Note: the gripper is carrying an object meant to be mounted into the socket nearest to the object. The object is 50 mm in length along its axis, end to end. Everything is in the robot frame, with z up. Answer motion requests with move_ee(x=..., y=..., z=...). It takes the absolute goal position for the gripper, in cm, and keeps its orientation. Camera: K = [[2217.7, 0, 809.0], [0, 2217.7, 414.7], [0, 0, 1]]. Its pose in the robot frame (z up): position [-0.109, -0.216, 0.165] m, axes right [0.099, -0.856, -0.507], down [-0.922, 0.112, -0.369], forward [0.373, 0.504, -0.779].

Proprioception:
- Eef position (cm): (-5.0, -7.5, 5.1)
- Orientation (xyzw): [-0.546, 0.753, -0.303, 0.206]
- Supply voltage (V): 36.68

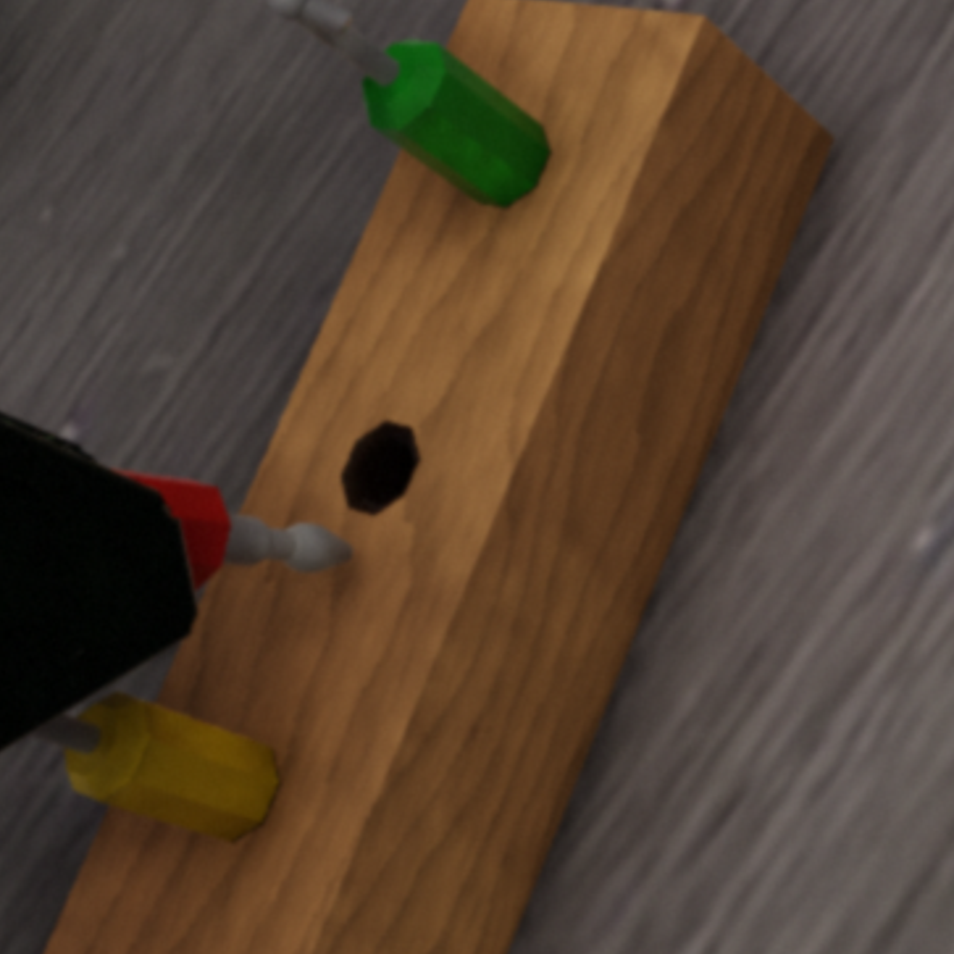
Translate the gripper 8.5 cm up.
move_ee(x=-5.0, y=-7.5, z=13.6)
